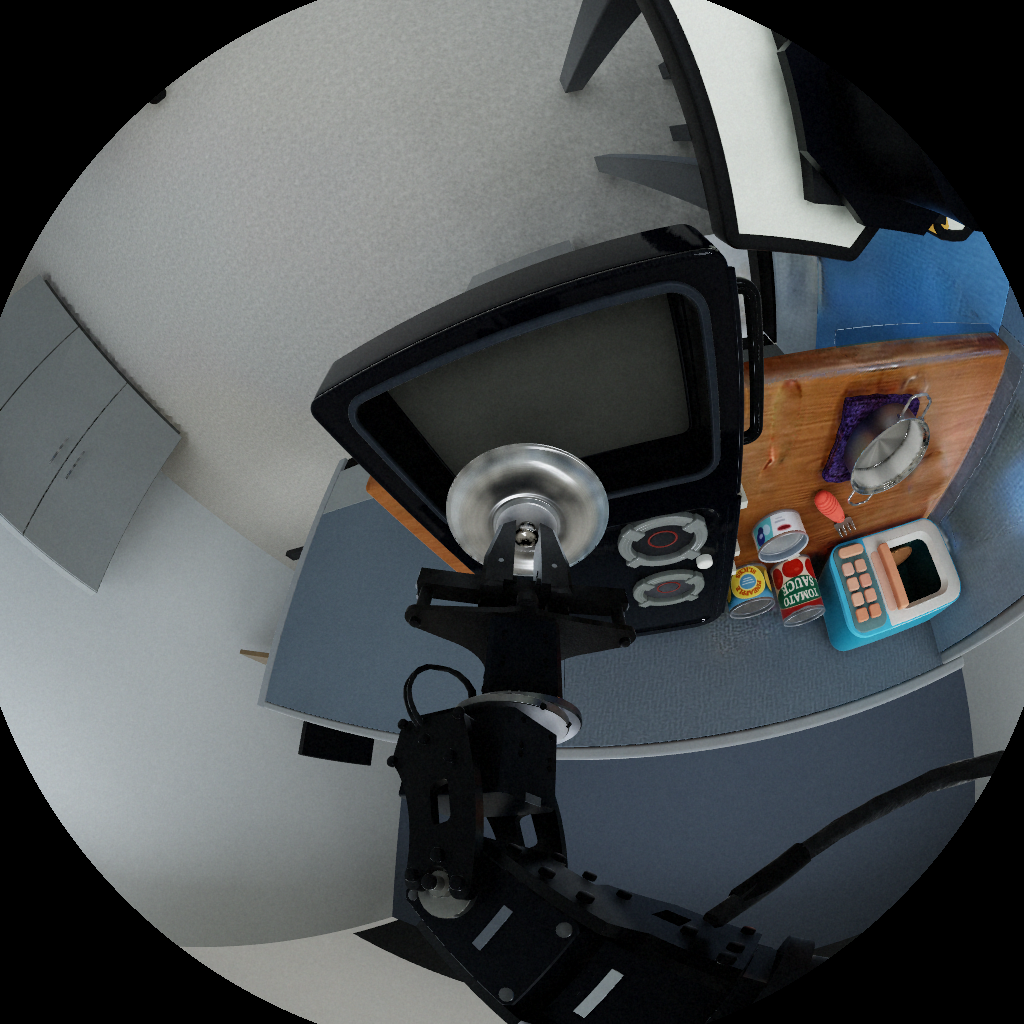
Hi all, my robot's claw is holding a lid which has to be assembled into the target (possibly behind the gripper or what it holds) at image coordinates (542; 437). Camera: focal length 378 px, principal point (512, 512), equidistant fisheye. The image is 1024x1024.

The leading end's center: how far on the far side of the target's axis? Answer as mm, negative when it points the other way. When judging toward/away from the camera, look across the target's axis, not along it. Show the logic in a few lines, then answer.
Leading end at (527, 517), target at (542, 437)
Gap along the axis ≈ 47.8 mm
Pushed straight in, it lands at (529, 458)
Its miss has a component of 21.3 px away from the camera
Scale that way ≈ 1.11 px/mm
Offset = 21.3 / 1.11 = 19.2 mm
Answer: 19.2
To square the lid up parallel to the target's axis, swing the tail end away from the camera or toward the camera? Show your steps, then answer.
If it were straight, the lid would be seen about 54° from end-on
It's seen about 36° from end-on
Its tail end leans 54 - 36 = 18° toward the camera, so its leading end points away from the camera
Answer: Away
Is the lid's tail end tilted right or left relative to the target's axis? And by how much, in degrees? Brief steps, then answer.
Leading end at (527, 517)
10 mm back along its center line: (526, 527)
If it were straight, that would be at (526, 531)
The difference has a component of 0.2 px right
At about 1.76 px/mm, that's 0.2 / 1.76 = 0.1 mm
Its tail end leans asin(0.1 / 10) = 1° that way, so its leading end points left
Answer: Right, 1°
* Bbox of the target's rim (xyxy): [345, 286, 714, 528]
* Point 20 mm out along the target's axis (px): (542, 460)
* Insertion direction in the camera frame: [0.06, -0.81, 0.59]
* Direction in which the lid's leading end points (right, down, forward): [0.05, -0.58, 0.81]
